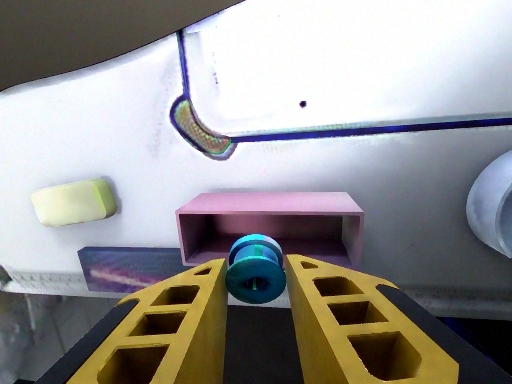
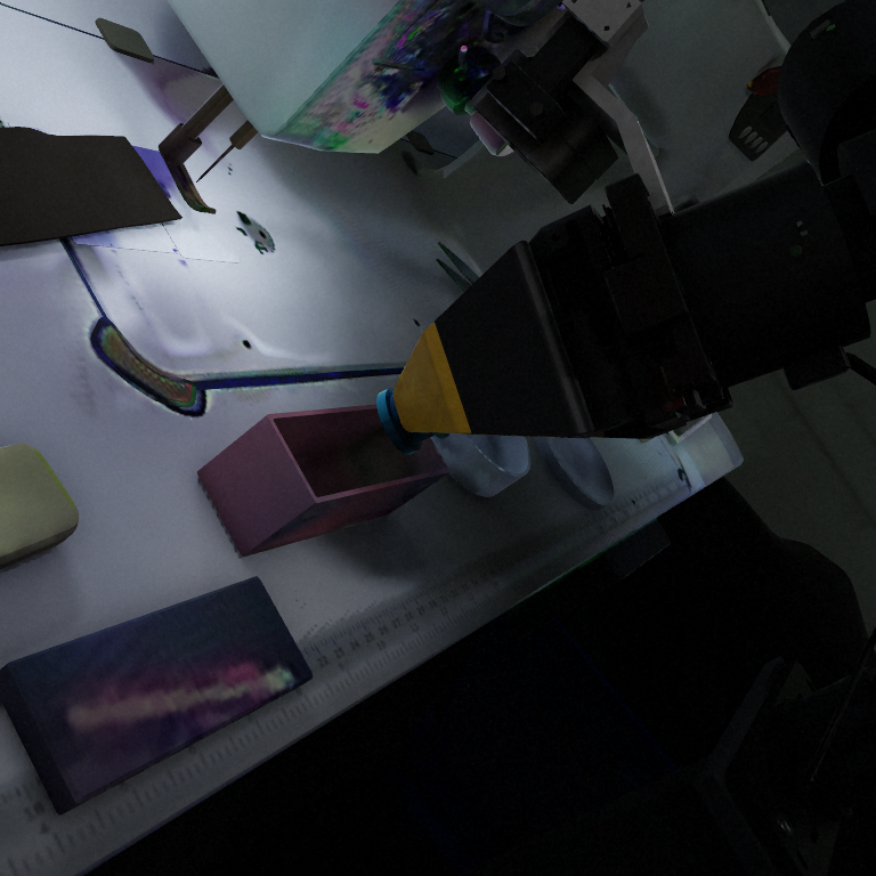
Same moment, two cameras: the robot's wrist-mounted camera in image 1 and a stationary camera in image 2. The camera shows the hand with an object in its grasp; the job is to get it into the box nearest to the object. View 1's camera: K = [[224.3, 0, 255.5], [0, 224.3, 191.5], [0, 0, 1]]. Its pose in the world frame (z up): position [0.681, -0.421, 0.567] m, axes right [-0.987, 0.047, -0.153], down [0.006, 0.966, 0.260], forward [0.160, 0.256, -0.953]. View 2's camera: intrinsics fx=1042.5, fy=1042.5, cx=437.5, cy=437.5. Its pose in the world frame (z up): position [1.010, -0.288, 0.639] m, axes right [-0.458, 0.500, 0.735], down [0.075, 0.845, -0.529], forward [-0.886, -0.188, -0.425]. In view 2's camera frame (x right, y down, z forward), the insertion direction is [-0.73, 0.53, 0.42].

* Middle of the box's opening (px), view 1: x=264, y=241
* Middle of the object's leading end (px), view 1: x=256, y=256
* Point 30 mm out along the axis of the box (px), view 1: x=255, y=278
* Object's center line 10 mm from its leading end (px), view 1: x=255, y=272
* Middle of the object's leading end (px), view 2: x=395, y=423
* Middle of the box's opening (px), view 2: x=368, y=446
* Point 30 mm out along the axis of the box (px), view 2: x=430, y=399
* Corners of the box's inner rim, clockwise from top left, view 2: x=271, y=418, x=409, y=405, x=446, y=468, x=316, y=498
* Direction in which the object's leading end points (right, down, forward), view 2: [-0.86, 0.40, 0.33]
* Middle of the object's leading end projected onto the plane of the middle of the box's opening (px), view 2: x=364, y=446
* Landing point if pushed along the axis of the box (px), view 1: x=260, y=240
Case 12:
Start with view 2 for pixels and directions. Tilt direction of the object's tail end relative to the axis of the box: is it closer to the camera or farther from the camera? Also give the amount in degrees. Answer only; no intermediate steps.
5° farther
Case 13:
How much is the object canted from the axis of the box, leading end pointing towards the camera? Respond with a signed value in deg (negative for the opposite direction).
5
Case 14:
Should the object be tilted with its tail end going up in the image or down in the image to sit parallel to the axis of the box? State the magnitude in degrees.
11° up
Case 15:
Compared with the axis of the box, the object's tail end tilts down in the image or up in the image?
Down
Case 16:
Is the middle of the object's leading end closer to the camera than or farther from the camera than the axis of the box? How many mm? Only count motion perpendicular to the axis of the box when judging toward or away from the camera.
2 mm closer
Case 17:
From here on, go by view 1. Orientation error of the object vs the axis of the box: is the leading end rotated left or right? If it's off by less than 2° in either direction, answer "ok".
Left
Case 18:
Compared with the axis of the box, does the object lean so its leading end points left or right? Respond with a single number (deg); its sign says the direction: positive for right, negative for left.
-10
